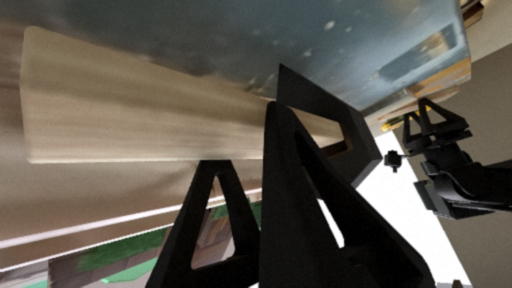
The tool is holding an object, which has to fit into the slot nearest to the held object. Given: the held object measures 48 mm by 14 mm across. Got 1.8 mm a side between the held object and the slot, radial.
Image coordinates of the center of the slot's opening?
(312, 151)

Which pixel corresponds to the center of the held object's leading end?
(312, 141)

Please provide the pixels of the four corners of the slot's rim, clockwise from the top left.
(284, 152), (338, 127), (348, 149), (290, 171)

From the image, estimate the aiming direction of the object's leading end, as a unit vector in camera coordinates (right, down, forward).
[0.68, 0.04, 0.73]

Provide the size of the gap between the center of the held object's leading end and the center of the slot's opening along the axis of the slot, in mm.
3 mm

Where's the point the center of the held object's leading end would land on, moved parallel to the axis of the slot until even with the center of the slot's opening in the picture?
(313, 141)

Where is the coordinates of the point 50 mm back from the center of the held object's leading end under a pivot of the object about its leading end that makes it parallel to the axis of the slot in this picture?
(273, 139)

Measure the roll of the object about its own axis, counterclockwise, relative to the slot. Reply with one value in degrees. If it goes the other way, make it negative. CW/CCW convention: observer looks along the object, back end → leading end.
-4.4

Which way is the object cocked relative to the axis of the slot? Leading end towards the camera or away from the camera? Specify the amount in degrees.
Towards, 0.6 degrees

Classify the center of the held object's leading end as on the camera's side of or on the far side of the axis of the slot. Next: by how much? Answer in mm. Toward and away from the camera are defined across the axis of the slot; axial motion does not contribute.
Camera's side, 1 mm

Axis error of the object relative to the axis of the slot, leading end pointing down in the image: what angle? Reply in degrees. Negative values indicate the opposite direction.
+0.9

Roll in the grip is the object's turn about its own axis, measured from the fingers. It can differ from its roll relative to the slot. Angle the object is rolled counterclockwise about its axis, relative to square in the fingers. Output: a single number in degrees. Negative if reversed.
-4.9
